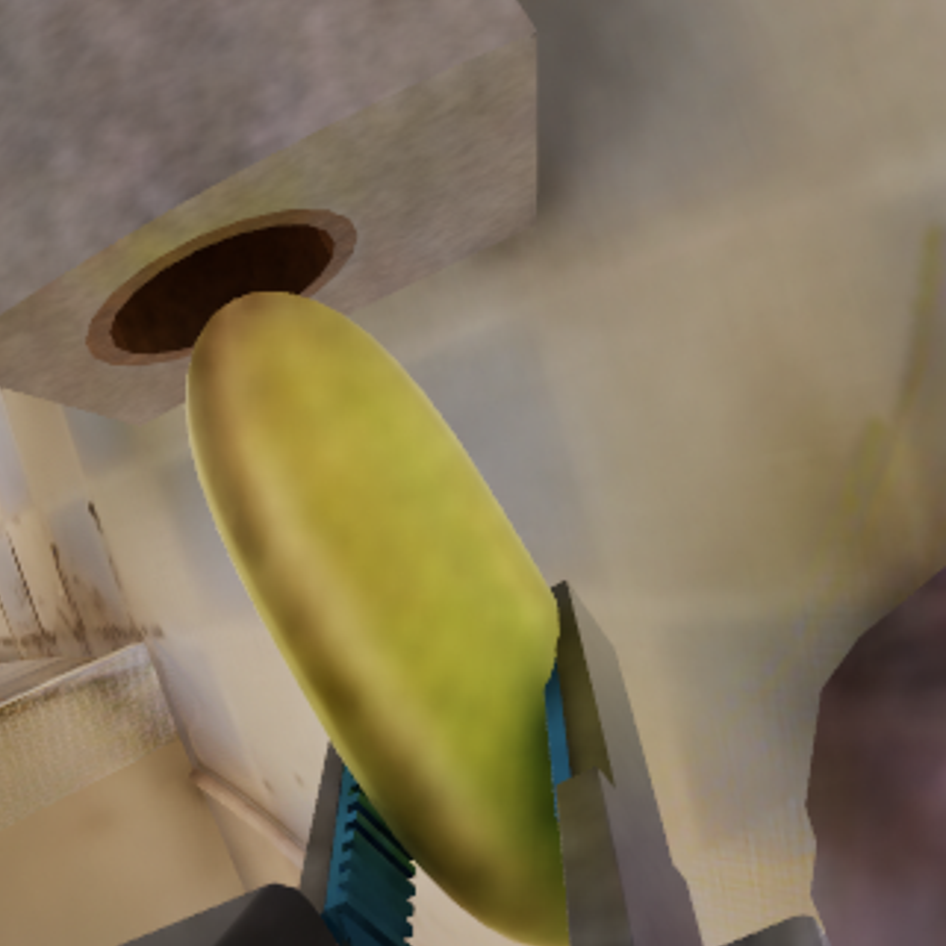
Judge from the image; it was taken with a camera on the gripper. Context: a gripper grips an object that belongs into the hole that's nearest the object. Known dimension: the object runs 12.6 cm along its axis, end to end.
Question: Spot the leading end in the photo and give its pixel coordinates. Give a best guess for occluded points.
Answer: [236, 308]

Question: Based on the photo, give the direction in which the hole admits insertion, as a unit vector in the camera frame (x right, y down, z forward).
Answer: [-0.43, -0.90, -0.02]

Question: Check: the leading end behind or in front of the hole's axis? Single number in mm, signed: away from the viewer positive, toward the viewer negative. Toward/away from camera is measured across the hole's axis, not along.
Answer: +0.6

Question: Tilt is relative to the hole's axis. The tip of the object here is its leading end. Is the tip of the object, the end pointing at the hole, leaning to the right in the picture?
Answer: No

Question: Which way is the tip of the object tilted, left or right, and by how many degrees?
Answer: Left, 3.9 degrees

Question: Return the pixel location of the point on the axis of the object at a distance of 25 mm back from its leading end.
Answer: [301, 422]

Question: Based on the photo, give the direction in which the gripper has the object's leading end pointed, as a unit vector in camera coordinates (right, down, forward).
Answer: [-0.49, -0.87, 0.06]

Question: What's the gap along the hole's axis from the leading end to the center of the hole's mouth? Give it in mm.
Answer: 3.5 mm

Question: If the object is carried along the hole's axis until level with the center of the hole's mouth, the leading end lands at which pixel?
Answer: [229, 292]

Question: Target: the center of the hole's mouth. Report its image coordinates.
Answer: [223, 293]

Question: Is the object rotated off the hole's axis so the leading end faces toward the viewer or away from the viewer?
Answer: away

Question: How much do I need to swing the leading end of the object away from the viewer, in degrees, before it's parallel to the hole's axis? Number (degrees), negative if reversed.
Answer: -4.9
